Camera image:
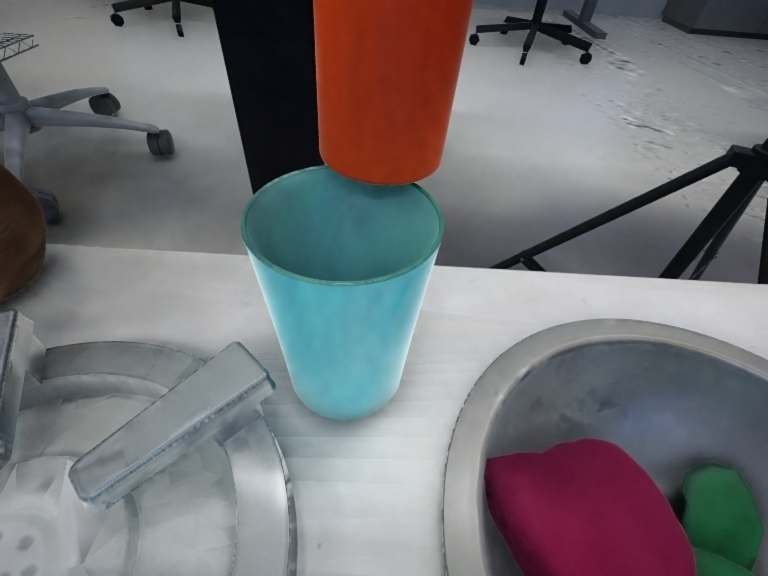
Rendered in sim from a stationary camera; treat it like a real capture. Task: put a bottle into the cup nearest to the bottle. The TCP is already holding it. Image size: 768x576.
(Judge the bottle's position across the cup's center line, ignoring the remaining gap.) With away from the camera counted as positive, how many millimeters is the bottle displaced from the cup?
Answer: 25 mm
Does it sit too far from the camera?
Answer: Yes.
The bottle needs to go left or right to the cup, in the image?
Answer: Left
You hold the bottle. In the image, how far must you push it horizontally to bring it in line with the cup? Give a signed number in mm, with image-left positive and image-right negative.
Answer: +9 mm
